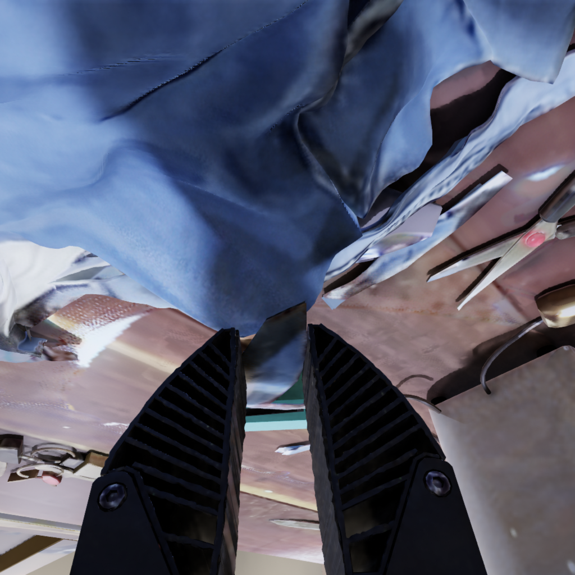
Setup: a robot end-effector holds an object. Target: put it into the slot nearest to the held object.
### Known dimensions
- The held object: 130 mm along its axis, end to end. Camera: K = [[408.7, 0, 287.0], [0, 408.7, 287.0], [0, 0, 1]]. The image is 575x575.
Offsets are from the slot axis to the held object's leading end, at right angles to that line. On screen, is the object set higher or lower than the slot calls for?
lower

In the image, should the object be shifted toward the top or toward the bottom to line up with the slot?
Toward the top

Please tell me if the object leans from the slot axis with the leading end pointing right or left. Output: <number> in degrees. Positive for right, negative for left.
-1.2

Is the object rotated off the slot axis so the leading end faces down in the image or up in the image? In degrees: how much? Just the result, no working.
1.5° up

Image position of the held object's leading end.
(291, 408)

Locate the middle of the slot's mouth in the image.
(262, 410)

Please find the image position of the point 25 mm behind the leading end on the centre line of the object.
(291, 398)

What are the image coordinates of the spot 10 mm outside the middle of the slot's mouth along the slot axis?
(260, 407)

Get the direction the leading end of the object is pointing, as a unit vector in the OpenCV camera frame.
[0.01, 0.44, 0.90]

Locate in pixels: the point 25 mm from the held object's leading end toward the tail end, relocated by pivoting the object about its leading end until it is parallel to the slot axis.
(290, 397)

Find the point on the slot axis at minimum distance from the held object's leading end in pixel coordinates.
(256, 396)

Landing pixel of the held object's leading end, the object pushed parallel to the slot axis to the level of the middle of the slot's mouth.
(292, 421)
